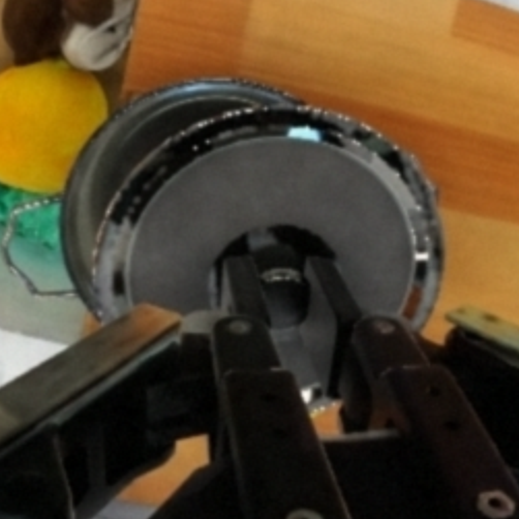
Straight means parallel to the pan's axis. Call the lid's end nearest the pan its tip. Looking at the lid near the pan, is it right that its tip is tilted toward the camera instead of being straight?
Yes
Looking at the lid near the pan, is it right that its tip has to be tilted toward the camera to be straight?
No
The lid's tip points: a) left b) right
a
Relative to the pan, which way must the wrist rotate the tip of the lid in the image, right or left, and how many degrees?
Right, 3.0 degrees
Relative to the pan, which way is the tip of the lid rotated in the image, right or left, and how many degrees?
Left, 3.0 degrees
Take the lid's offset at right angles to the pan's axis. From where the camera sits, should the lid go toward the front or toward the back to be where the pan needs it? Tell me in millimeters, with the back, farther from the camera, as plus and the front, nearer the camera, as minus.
-4 mm
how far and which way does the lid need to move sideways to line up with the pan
15 mm left
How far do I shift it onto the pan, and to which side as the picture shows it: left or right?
15 mm to the left
